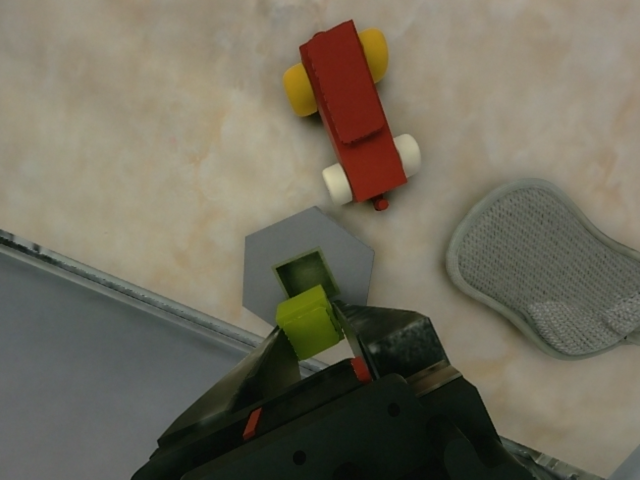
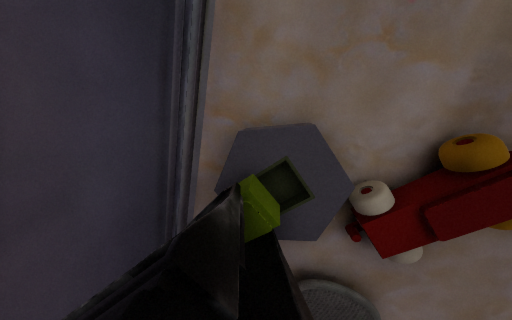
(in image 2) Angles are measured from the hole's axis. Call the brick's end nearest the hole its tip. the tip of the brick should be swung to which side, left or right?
right

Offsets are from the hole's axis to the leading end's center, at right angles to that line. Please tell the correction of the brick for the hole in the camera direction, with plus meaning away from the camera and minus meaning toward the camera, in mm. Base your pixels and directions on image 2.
-11.3 mm

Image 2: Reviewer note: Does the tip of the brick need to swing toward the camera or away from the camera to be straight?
The tip needs to swing 8.5° away from the camera.

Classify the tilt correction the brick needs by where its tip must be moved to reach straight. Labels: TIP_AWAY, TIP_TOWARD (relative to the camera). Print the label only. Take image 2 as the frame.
TIP_AWAY

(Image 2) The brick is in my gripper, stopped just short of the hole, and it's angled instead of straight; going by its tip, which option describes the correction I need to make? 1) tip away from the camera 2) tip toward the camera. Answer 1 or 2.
1

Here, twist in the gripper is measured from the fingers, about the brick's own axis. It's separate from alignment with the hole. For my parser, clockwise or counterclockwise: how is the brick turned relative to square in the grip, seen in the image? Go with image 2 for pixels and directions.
counterclockwise

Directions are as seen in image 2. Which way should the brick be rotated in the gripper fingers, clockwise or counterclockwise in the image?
Clockwise

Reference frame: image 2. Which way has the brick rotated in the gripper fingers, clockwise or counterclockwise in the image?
Counterclockwise

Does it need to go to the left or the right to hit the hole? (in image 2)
right
